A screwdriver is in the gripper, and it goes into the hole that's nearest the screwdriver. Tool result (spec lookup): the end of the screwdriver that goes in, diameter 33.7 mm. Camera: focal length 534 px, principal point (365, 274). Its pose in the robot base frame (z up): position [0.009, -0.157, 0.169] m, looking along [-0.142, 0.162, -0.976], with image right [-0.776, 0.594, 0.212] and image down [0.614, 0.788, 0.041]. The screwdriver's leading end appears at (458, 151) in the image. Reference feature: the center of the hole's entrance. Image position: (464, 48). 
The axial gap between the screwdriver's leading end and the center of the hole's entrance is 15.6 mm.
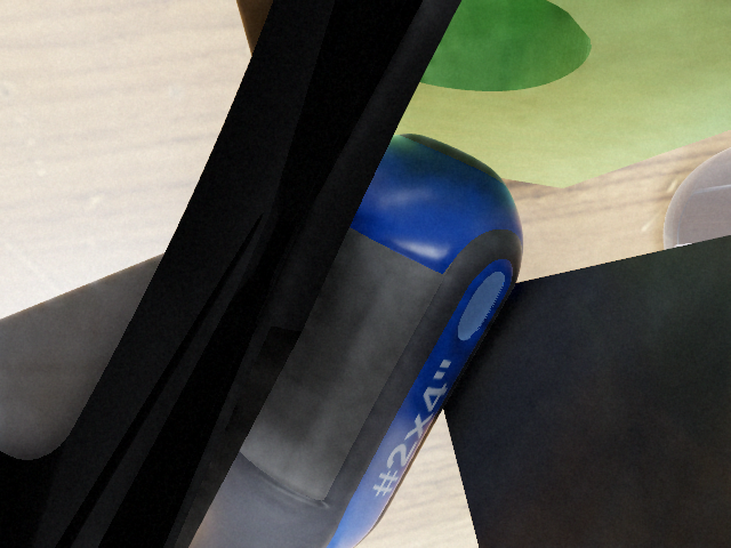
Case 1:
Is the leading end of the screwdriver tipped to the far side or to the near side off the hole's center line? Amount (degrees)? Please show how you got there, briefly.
If it were straight, the screwdriver would be seen about 76° from end-on
It's seen about 84° from end-on
Its rear end leans 84 - 76 = 8° to the far side, so its leading end points to the near side
Final answer: 8° to the near side
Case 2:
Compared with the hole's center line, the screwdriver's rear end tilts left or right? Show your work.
Leading end at (458, 151)
50 mm back along its center line: (316, 423)
If it were straight, that would be at (407, 475)
The difference has a component of 101.8 px left
At about 6.22 px/mm, that's 101.8 / 6.22 = 16.4 mm
Its rear end leans asin(16.4 / 50) = 19° that way, so its leading end points right
Final answer: Left
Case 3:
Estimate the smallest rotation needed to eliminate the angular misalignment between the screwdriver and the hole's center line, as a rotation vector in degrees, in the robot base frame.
[9, -10, 15]
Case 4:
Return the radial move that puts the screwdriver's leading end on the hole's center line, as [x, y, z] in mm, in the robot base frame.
[1.0, -1.0, -0.5]
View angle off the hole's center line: 67°
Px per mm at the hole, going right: 6.6
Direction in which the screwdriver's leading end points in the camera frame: [0.45, -0.88, -0.18]
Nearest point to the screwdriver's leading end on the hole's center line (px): (448, 149)
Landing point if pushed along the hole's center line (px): (474, 49)
